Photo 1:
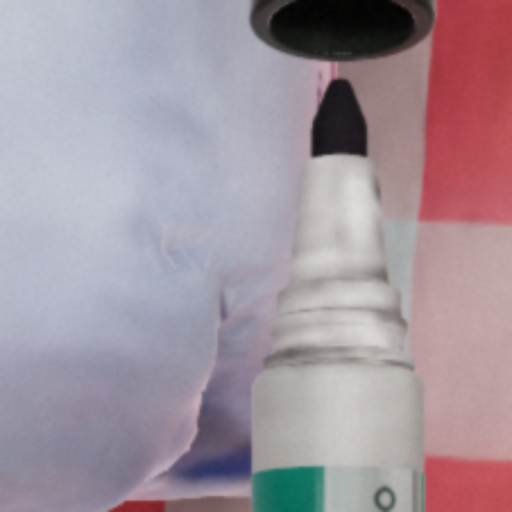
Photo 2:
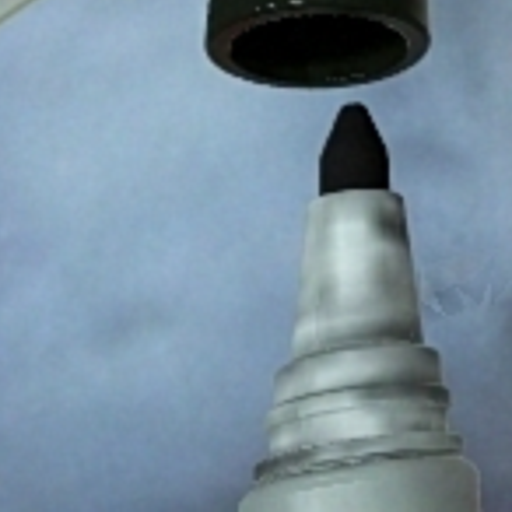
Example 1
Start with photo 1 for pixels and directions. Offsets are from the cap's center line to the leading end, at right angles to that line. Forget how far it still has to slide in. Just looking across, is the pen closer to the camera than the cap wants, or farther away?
farther away
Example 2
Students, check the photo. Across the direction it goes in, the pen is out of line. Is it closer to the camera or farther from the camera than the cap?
Farther
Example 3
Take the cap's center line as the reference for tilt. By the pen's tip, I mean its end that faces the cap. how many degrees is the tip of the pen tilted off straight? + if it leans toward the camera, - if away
+2°
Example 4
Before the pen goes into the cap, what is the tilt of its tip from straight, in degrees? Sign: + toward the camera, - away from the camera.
+2°
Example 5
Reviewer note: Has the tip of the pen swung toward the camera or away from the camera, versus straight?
The tip has swung 2° toward the camera.
